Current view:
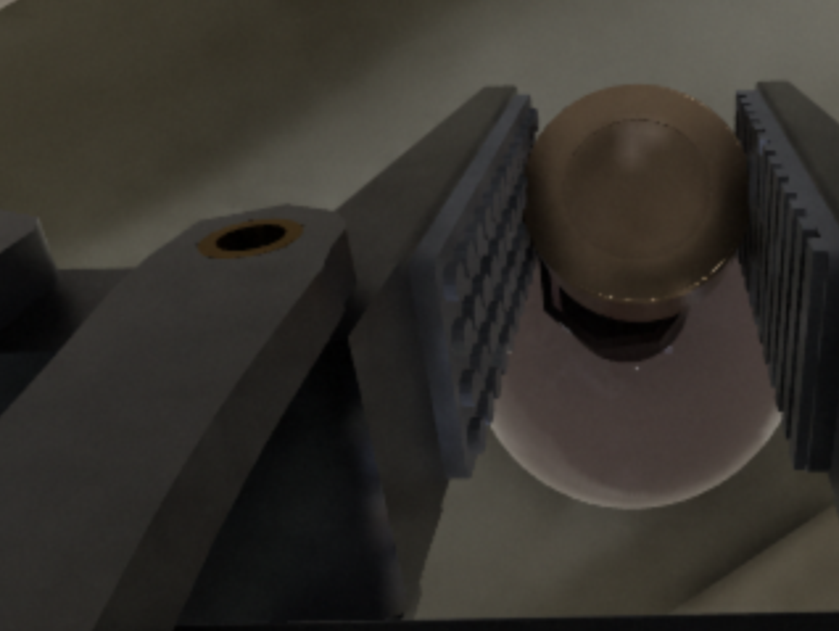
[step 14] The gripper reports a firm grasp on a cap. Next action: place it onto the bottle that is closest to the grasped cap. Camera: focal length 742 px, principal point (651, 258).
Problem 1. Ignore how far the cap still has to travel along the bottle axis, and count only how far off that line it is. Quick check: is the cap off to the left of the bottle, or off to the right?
It's off to the right.
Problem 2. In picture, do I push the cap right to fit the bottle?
No
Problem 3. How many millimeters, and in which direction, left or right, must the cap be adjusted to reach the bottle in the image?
3.2 mm, left
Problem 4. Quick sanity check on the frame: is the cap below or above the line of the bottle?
Above
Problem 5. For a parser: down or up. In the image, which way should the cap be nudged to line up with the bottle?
down
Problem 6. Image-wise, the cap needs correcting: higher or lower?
Lower
